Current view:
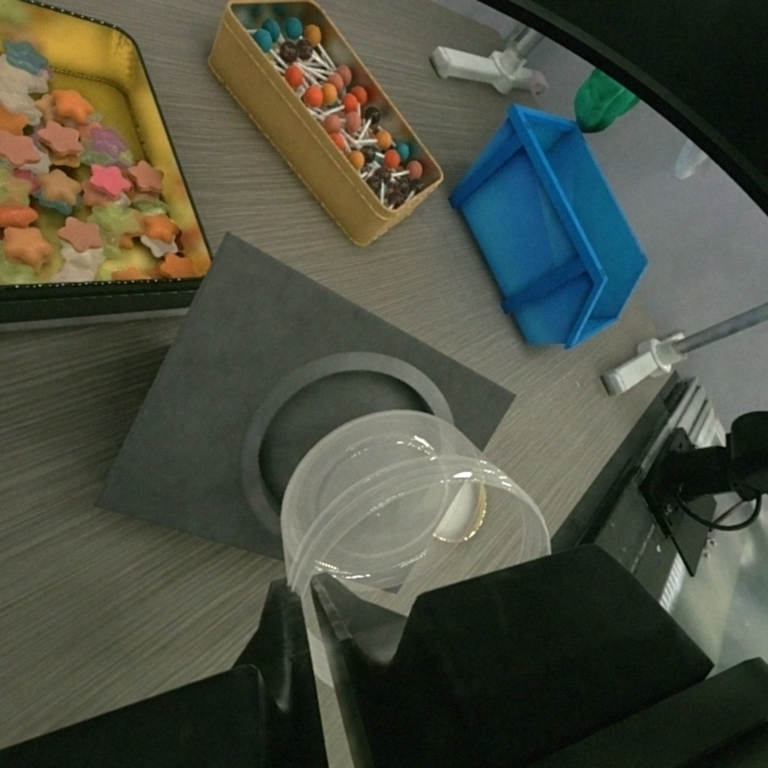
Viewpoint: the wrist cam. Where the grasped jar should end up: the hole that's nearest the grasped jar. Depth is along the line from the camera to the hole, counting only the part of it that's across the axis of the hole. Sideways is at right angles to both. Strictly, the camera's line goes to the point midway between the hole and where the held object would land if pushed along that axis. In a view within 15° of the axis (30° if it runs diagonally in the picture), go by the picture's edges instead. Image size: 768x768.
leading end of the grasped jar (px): (383, 496)
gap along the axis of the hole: 22 mm
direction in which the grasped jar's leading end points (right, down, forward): [-0.29, -0.34, 0.89]
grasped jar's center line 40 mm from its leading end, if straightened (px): (416, 561)
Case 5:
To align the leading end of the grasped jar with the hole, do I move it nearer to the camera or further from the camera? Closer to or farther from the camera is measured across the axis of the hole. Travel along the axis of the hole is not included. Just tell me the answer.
nearer
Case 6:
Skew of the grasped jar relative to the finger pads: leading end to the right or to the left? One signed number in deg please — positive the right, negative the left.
2
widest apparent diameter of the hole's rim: 188 px
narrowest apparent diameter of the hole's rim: 165 px
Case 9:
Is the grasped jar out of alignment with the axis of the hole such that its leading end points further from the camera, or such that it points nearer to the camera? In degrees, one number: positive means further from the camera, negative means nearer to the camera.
-5
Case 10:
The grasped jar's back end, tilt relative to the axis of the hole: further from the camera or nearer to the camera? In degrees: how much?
further, 5°
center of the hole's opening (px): (354, 460)
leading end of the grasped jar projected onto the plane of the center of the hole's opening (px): (370, 472)
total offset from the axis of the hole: 10 mm
